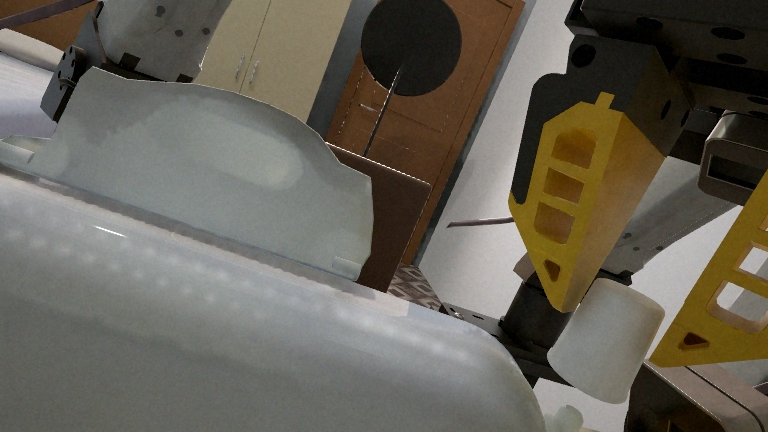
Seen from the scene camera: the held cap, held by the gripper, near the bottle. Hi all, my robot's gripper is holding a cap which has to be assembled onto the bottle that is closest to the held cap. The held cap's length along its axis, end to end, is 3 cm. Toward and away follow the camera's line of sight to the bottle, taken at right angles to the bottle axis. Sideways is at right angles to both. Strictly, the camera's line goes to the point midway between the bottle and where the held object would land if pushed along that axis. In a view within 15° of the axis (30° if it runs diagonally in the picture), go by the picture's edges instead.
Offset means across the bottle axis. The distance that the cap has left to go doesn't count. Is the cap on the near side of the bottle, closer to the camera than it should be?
No
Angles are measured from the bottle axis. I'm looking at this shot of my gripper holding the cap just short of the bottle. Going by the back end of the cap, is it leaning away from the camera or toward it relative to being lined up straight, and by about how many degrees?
Toward the camera, 3.9°
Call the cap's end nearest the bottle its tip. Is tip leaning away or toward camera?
away
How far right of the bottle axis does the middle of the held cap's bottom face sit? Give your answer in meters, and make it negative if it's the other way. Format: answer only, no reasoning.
-0.0019
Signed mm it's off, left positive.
1.9 mm
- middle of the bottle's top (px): (574, 410)
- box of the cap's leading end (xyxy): [546, 351, 625, 405]
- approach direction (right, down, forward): [-0.38, 0.91, 0.17]
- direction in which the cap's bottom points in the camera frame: [-0.35, 0.91, 0.23]
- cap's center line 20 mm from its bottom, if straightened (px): (614, 321)
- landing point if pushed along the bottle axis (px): (572, 398)
